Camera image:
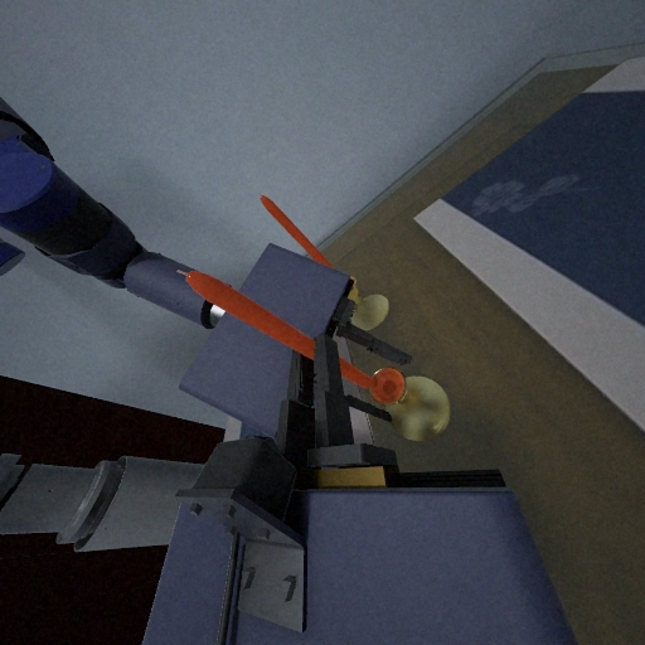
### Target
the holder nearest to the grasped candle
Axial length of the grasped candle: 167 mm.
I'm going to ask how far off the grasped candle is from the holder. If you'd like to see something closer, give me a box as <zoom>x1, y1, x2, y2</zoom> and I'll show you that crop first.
<zoom>300, 300, 430, 430</zoom>
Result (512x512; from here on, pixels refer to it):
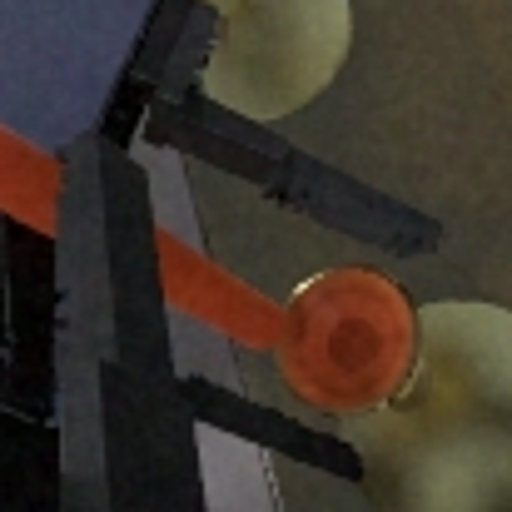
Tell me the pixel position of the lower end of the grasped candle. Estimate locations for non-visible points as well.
(264, 325)
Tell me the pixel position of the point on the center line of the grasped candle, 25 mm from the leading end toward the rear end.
(213, 295)
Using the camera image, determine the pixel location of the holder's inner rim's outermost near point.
(398, 374)
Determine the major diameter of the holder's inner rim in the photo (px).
137
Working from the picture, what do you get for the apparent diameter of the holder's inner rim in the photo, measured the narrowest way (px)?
126
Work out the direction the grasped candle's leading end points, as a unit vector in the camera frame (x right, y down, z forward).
[0.56, 0.44, 0.70]
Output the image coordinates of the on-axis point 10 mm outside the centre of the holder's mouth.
(321, 321)
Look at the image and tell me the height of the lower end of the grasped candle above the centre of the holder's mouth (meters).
0.009
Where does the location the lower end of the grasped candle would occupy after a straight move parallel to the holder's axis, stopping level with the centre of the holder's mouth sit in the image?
(284, 339)
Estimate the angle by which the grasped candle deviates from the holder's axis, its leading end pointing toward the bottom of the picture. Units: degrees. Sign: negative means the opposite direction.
-1.1
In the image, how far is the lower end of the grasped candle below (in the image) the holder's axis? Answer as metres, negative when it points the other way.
0.008
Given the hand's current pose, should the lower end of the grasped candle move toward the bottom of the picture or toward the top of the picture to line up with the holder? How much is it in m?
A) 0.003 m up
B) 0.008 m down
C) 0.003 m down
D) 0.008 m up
D
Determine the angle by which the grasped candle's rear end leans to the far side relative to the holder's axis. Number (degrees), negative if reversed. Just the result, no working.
-7.7
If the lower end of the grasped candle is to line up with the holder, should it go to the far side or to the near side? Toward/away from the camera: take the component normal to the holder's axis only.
near side
